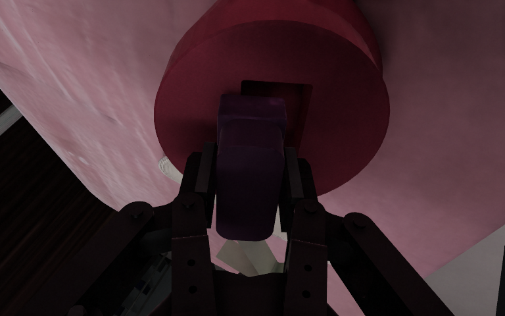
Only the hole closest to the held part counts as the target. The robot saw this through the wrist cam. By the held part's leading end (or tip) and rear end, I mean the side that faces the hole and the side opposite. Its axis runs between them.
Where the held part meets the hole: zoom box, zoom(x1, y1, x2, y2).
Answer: zoom(140, 0, 380, 240)
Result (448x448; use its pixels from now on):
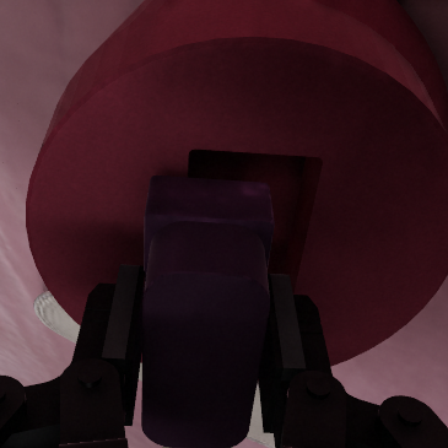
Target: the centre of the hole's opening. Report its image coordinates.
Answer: (243, 250)
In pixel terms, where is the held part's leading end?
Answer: (202, 275)
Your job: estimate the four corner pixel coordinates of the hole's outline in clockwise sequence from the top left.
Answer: (188, 148), (323, 157), (285, 329), (179, 323)
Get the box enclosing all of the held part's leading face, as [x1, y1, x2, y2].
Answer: [146, 174, 270, 356]
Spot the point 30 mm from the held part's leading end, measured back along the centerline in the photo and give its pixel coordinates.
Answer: (201, 346)
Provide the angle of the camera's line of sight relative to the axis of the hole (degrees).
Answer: 40.7 deg
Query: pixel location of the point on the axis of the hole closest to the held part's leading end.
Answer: (243, 266)
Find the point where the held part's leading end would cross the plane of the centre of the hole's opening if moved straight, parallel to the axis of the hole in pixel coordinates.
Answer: (203, 259)
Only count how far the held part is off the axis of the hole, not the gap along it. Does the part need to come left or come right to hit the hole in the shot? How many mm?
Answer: Right, 11.9 mm
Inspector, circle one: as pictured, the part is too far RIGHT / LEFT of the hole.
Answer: Left
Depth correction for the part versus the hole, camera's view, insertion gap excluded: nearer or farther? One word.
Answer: nearer
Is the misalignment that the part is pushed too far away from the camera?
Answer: Yes
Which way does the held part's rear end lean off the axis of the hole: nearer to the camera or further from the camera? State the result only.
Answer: nearer
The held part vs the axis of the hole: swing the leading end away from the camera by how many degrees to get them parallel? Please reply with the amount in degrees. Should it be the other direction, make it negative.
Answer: -6.1
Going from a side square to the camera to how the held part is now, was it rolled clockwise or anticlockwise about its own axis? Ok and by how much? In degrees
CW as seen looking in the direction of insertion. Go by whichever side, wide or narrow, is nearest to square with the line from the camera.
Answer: clockwise, 2.9 deg
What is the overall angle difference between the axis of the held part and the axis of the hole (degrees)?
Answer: 6.1 deg
